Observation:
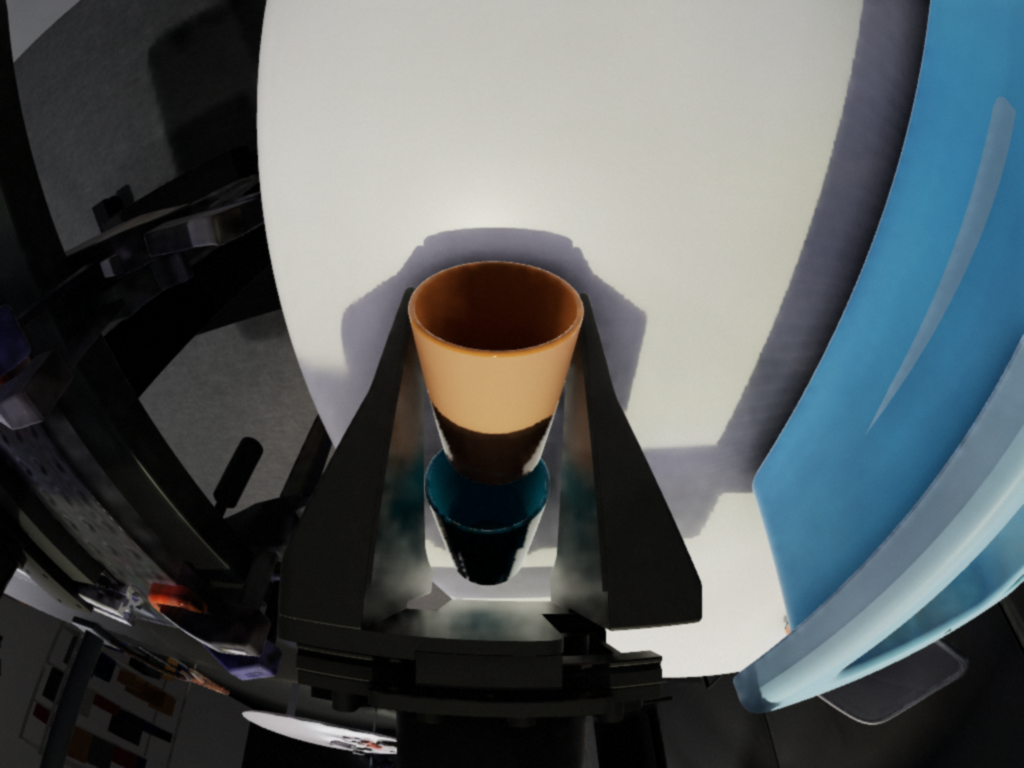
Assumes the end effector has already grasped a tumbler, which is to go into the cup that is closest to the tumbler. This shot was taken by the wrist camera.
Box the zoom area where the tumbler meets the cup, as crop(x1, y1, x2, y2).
crop(260, 180, 680, 600)
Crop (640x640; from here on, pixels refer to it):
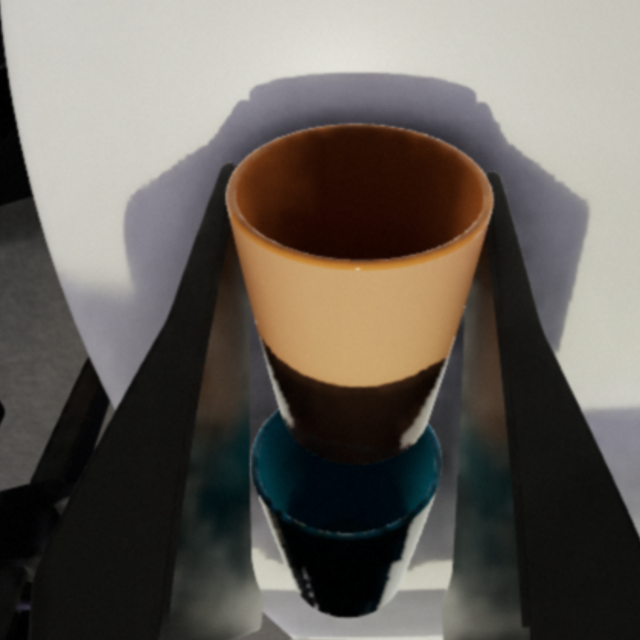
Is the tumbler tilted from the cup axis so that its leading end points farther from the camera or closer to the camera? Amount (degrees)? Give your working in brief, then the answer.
Leading end at x=355, y=406
50 mm back along its center line: x=359, y=197
If it were straight, that would be at x=359, y=193
The difference has a component of 3.9 px closer to the camera
At about 3.31 px/mm, that's 3.9 / 3.31 = 1.2 mm
Its back end leans asin(1.2 / 50) = 1° that way, so its leading end points farther from the camera
Answer: 1° farther
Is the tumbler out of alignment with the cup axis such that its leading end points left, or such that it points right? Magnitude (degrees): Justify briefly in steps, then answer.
Leading end at x=355, y=406
50 mm back along its center line: x=359, y=197
If it were straight, that would be at x=359, y=193
The difference has a component of 0.1 px right
At about 6.44 px/mm, that's 0.1 / 6.44 = 0.0 mm
Its back end leans asin(0.0 / 50) = 0° that way
Answer: 0°
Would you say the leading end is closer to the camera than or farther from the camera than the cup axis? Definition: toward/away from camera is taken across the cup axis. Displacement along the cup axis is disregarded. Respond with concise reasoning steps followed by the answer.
Leading end at x=355, y=406, cup at x=346, y=455
Gap along the axis ≈ 11.6 mm
Pushed straight in, it lands at x=355, y=442
Its miss has a component of 13.9 px farther from the camera
Scale that way ≈ 3.68 px/mm
Offset = 13.9 / 3.68 = 3.8 mm
Answer: farther
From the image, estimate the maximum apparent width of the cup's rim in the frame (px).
178
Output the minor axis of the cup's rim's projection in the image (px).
142
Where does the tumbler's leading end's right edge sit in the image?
x=430, y=407
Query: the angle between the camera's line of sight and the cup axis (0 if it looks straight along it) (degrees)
37
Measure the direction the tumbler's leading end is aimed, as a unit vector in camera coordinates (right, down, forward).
[-0.04, 0.74, 0.67]
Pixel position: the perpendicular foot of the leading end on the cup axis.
x=346, y=420
